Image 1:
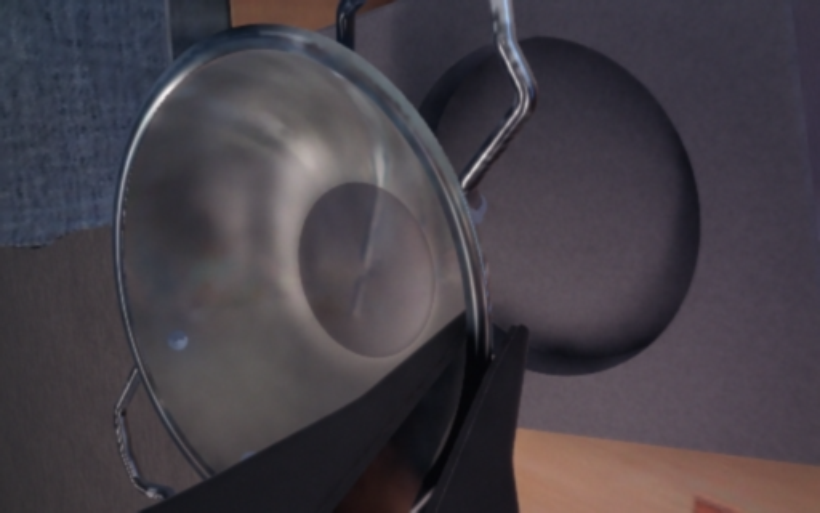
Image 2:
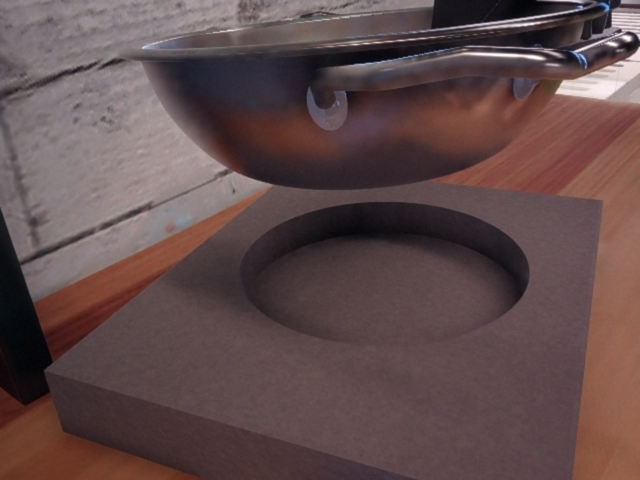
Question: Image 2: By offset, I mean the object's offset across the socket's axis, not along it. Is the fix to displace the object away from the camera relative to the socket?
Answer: Yes
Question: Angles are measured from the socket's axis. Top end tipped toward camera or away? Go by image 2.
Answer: away
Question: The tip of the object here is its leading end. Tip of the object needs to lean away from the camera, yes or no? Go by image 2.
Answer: Yes
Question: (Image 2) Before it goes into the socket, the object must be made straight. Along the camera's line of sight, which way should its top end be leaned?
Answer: Toward the camera
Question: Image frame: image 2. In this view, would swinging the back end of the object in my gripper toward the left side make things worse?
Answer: Yes
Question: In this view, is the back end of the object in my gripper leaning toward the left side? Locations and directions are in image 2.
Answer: Yes
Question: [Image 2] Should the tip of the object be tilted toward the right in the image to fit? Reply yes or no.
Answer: no
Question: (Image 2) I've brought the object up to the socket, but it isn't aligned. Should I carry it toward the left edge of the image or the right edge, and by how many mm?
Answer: The right edge, 3.9 mm
